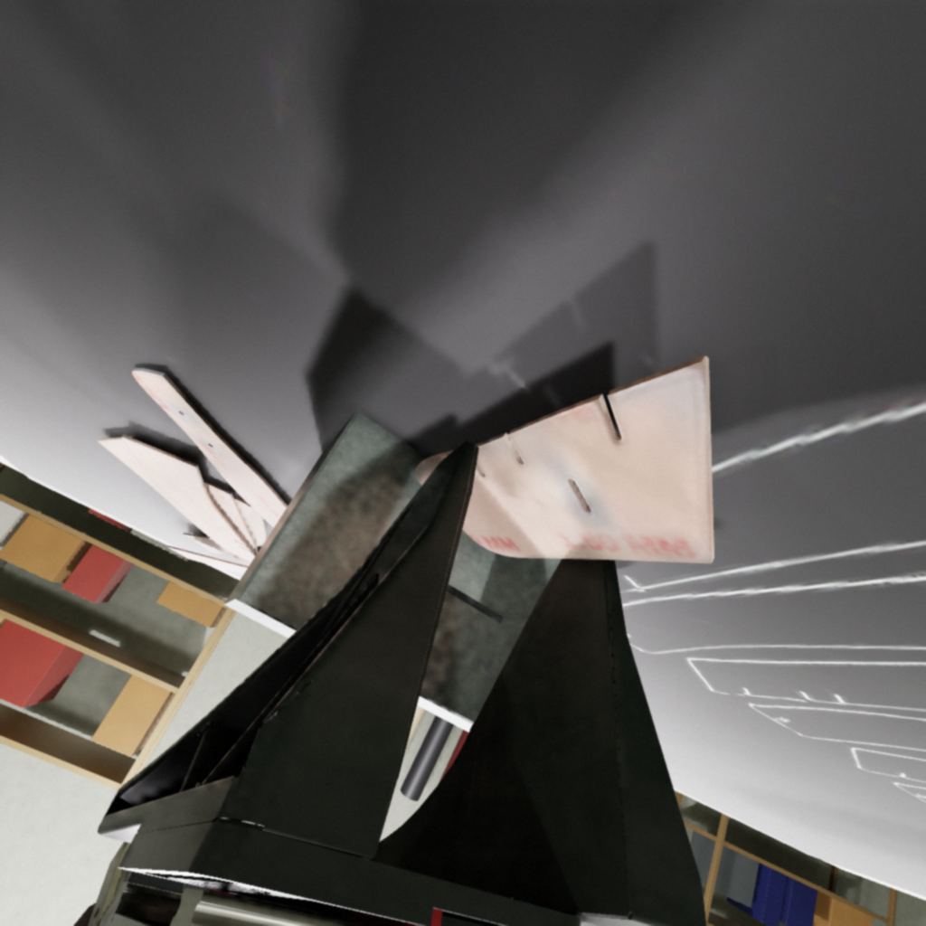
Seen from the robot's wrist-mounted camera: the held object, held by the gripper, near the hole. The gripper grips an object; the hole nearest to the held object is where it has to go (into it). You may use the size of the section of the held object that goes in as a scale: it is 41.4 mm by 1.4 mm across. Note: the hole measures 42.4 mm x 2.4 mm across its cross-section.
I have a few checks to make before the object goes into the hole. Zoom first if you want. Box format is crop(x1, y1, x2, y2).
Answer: crop(250, 210, 780, 740)
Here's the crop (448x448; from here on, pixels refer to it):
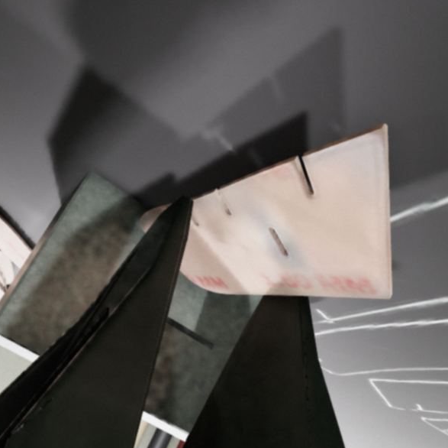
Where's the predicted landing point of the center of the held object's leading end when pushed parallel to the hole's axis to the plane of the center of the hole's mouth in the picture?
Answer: [160, 261]
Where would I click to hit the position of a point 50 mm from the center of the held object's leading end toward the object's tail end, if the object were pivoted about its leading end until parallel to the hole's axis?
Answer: [242, 227]
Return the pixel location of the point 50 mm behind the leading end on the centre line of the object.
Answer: [244, 239]
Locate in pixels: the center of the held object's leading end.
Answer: [169, 258]
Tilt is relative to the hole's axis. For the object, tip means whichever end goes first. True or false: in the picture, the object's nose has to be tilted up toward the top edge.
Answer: False
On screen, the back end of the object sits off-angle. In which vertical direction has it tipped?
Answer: Down
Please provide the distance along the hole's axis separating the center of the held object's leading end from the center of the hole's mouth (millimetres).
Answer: 8.9 mm
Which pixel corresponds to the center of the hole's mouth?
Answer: [169, 321]
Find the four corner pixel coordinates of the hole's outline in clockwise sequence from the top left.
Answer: [125, 290], [214, 344], [212, 349], [122, 296]
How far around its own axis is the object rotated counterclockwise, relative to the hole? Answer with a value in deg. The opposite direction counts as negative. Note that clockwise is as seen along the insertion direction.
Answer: -12
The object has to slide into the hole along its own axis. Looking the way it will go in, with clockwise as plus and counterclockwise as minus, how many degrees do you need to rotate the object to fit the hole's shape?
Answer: -12°
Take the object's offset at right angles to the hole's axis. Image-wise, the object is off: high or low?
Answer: High
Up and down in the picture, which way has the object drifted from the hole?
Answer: Up
